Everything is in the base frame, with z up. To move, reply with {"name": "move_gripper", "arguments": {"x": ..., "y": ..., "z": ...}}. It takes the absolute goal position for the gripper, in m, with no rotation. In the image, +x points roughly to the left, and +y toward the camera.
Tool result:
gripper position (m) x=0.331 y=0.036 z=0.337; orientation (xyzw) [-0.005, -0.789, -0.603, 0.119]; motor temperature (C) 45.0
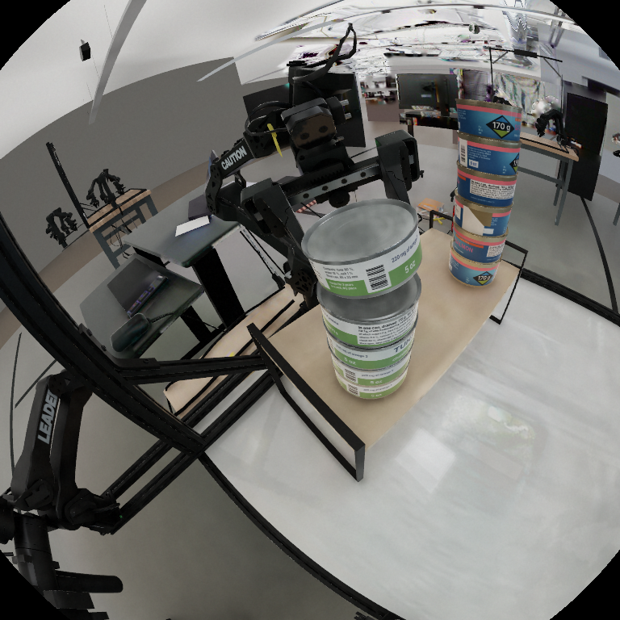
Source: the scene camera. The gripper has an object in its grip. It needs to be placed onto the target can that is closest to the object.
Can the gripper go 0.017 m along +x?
{"name": "move_gripper", "arguments": {"x": 0.348, "y": 0.036, "z": 0.337}}
